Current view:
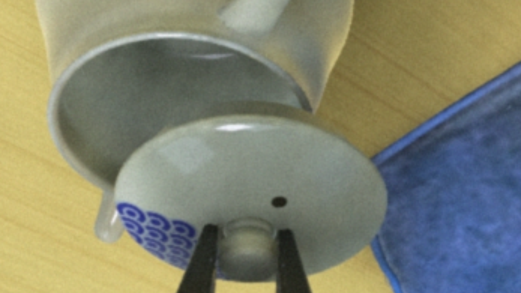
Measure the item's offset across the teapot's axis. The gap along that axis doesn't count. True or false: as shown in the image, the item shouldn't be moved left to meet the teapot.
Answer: False

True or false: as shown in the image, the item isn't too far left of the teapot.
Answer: True

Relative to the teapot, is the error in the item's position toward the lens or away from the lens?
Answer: Away from the lens
